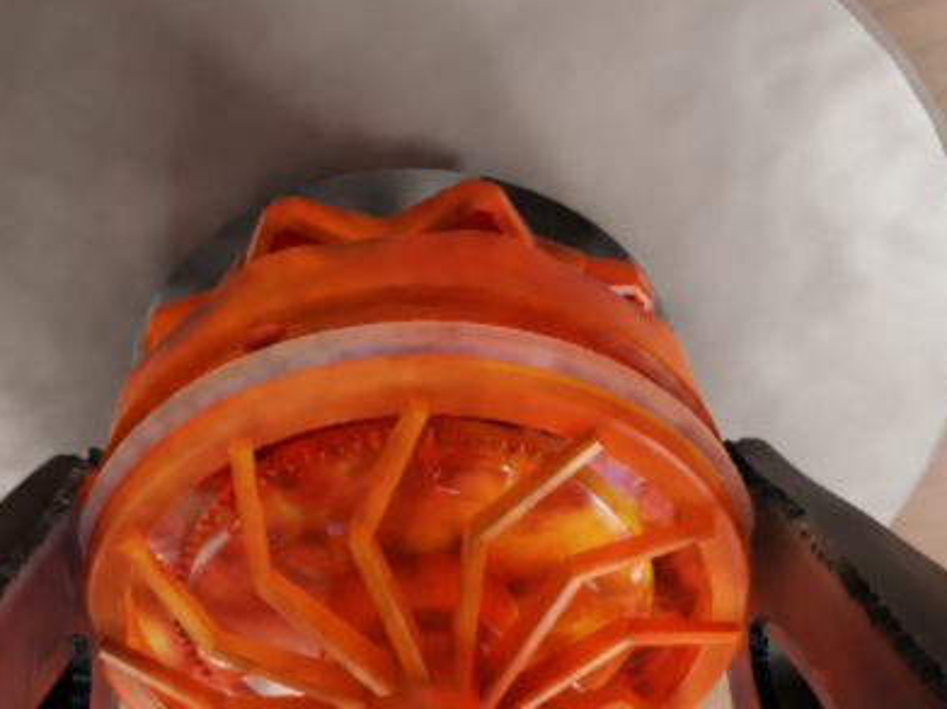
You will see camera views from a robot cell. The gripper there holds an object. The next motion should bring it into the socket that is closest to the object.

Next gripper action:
Shift the object 4 mm farther from the camera. Then push it straight in.
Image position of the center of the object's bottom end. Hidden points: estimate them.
[407, 396]
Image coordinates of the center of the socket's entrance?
[405, 402]
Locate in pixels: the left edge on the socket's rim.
[134, 417]
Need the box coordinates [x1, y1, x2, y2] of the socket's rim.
[132, 169, 676, 587]
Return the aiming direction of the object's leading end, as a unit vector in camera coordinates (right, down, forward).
[-0.01, -0.50, 0.87]
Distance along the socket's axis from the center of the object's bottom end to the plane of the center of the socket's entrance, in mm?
3 mm
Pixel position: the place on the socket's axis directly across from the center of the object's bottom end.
[406, 427]
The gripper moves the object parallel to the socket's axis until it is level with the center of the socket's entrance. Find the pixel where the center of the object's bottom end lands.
[406, 372]
